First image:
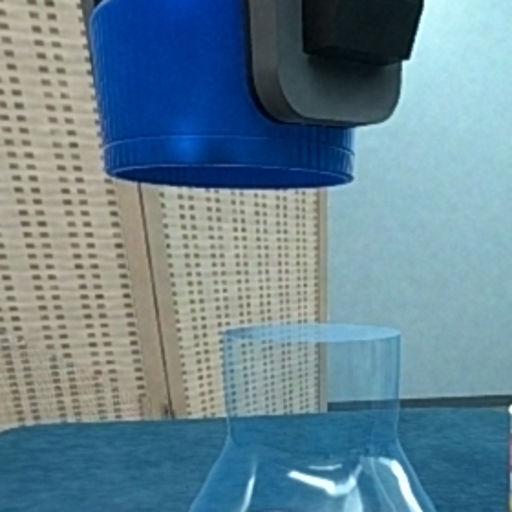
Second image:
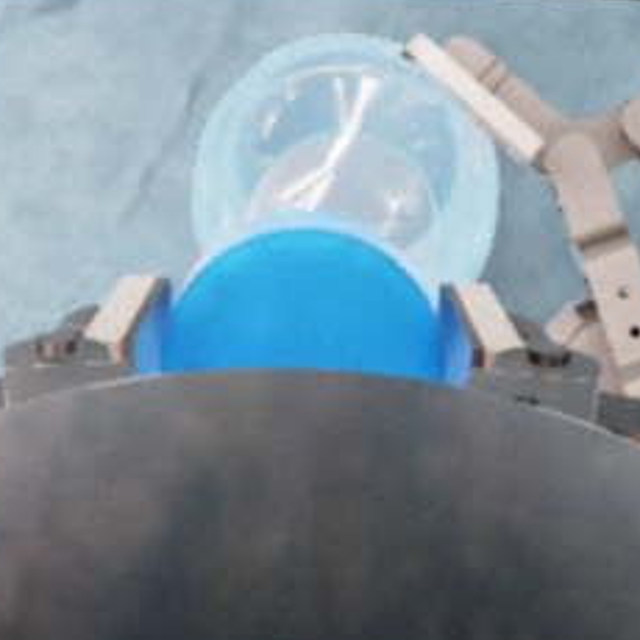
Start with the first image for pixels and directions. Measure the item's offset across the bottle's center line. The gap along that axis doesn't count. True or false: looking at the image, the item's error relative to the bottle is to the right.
False
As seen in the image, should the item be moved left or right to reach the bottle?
Right
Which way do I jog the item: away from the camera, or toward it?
away
